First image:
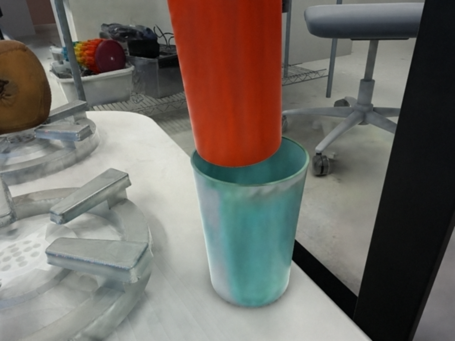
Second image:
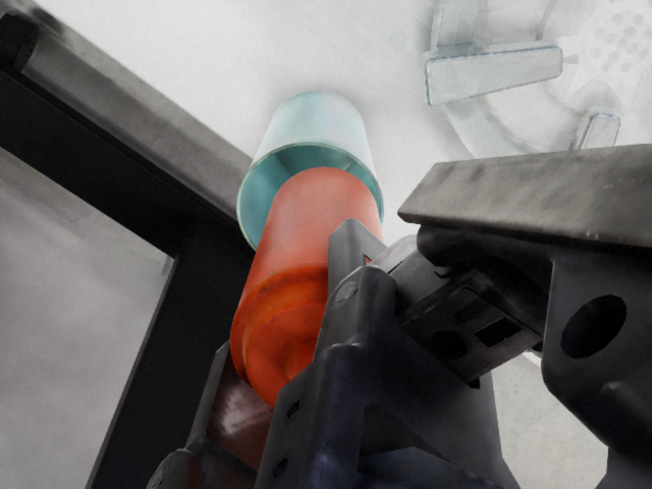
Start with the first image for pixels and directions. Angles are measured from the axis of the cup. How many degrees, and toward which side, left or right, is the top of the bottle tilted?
3.4 degrees, left

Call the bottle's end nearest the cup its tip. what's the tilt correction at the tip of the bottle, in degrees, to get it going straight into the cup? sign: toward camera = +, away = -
+8.8°

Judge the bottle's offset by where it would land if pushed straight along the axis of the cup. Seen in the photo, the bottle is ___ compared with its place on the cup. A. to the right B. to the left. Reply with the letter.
B

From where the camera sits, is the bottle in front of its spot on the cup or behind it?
behind
